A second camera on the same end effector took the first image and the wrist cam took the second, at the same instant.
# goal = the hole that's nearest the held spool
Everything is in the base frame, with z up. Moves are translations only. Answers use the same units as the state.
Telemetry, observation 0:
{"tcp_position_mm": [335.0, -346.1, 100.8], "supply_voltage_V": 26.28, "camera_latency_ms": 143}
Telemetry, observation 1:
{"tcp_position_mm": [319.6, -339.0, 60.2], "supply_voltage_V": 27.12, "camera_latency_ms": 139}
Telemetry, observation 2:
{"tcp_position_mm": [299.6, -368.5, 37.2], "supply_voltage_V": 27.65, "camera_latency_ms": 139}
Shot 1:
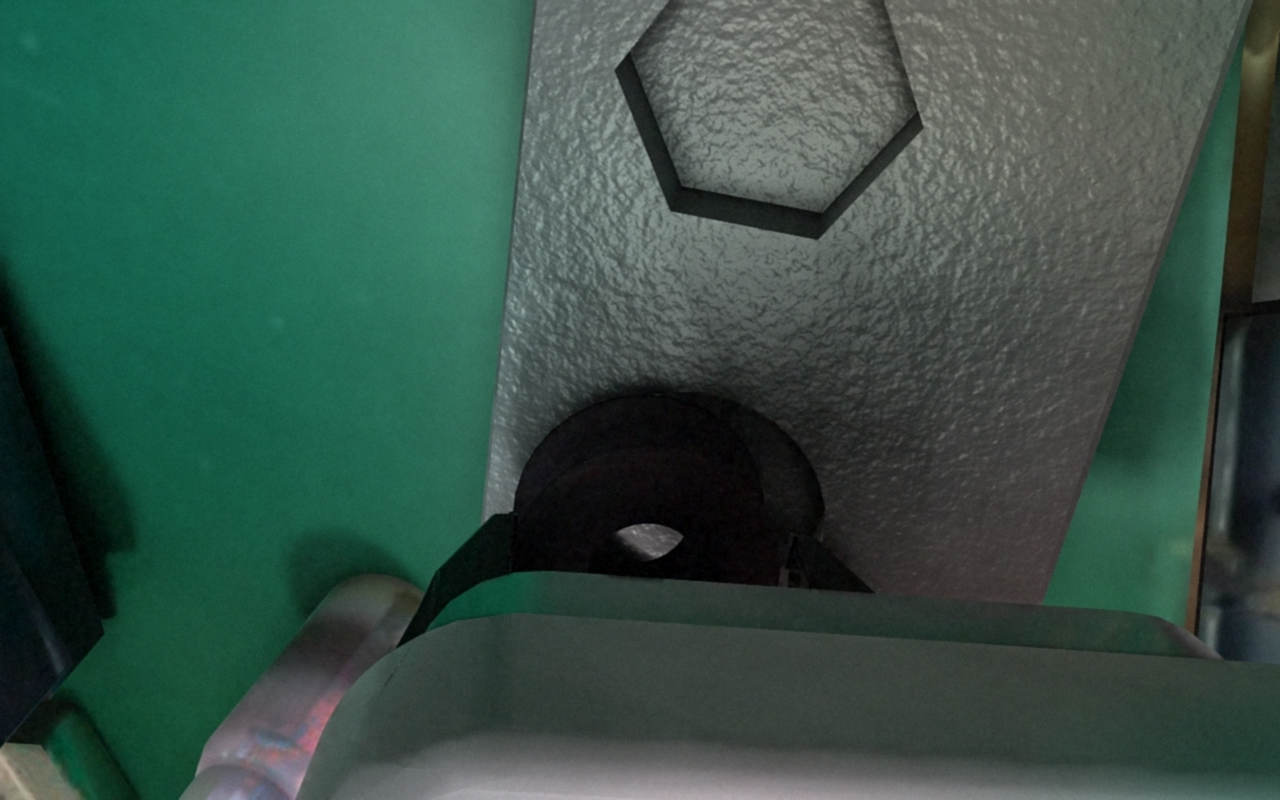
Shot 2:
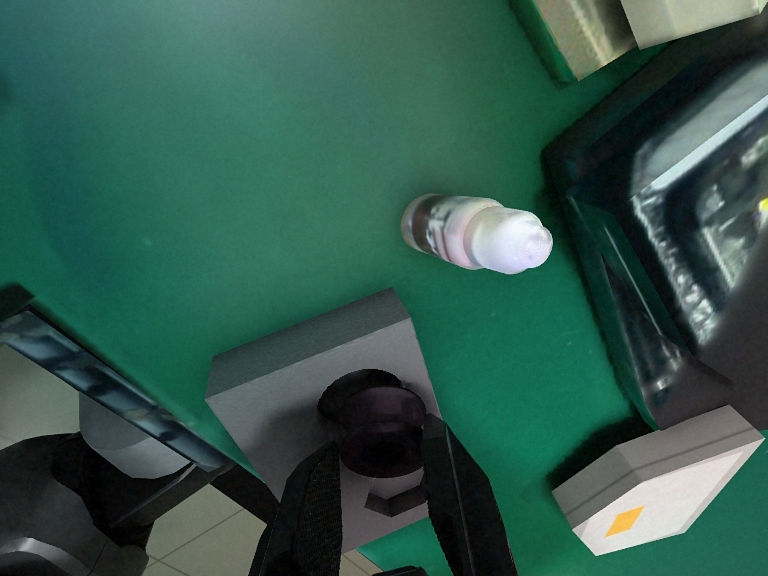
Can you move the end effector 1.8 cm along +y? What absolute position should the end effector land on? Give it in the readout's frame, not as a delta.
[299.6, -350.5, 37.2]
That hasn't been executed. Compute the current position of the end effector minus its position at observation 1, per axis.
[-20.0, -29.5, -23.0]
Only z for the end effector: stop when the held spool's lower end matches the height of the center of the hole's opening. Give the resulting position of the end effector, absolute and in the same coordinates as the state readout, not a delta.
[299.6, -368.5, 32.0]
